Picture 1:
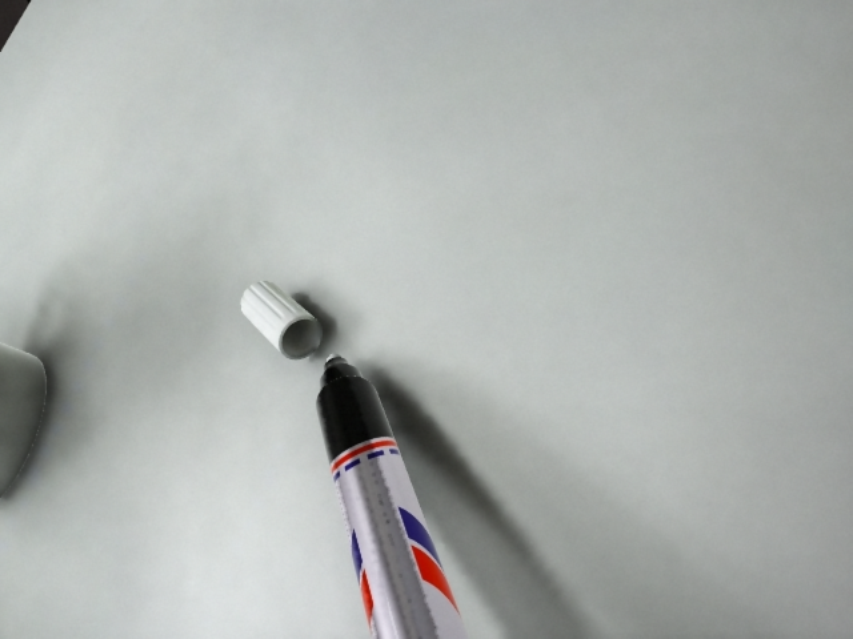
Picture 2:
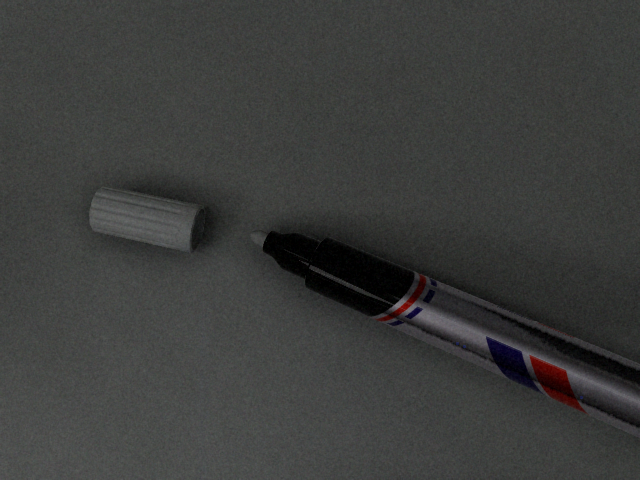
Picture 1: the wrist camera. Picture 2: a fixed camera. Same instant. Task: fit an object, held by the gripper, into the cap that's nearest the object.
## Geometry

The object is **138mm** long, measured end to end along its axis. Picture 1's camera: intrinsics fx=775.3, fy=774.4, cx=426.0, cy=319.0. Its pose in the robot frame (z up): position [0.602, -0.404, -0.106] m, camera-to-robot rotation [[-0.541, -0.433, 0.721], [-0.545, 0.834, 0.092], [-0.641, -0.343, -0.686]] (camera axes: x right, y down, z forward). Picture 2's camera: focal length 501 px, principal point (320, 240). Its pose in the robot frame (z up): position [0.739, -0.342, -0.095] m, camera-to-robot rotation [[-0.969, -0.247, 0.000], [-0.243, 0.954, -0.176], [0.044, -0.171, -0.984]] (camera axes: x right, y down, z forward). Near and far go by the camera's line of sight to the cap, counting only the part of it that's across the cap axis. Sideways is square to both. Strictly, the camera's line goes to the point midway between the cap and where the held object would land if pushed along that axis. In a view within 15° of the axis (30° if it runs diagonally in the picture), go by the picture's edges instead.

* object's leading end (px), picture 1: (332, 355)
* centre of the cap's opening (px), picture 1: (301, 338)
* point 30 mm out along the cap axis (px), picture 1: (355, 389)
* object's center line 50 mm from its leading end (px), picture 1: (371, 480)
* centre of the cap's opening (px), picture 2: (198, 229)
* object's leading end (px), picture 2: (250, 233)
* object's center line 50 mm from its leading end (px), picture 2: (419, 306)
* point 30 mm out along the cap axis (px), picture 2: (304, 252)
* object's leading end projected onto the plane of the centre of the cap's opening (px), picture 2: (200, 223)
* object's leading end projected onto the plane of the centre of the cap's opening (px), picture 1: (308, 333)
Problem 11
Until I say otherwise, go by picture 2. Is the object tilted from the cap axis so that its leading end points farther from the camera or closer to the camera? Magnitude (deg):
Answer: farther, 16.1°
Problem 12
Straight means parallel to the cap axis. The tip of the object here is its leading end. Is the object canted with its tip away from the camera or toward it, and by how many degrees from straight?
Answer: Tip away from the camera, 16.1°
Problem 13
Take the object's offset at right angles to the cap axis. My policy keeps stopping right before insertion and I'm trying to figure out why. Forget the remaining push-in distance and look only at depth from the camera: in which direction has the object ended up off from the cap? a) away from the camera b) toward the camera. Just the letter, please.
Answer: a
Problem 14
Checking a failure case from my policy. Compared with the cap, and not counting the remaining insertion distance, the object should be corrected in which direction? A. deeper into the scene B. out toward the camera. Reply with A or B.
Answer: B
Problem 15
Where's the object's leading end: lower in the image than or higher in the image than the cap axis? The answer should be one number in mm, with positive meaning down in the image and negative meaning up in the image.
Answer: -2
